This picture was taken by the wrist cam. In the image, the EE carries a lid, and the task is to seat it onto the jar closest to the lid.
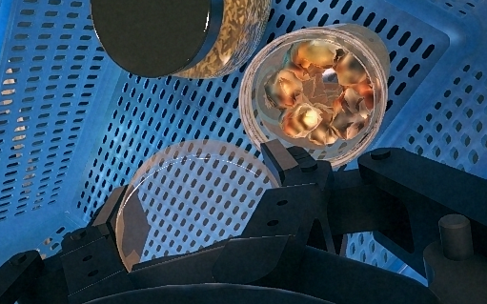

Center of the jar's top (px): (306, 104)
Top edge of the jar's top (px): (314, 28)
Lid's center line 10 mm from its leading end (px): (203, 230)
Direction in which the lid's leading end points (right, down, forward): [0.03, -0.36, 0.93]
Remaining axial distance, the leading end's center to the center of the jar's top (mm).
Can't tell exactly when looking along the axis: about 42 to 61 mm. A side view would settle it.
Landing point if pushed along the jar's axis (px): (244, 173)
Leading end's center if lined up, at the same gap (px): (277, 134)
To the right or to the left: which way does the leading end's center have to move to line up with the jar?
Right
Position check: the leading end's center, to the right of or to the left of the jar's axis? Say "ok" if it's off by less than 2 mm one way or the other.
Left
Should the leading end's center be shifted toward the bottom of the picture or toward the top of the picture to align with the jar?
Up
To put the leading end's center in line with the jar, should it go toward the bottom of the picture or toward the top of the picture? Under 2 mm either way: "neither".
Up
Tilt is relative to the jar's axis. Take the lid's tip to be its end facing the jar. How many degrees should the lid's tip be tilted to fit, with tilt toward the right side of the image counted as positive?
23°
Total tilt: 23 deg
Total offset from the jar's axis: 39 mm
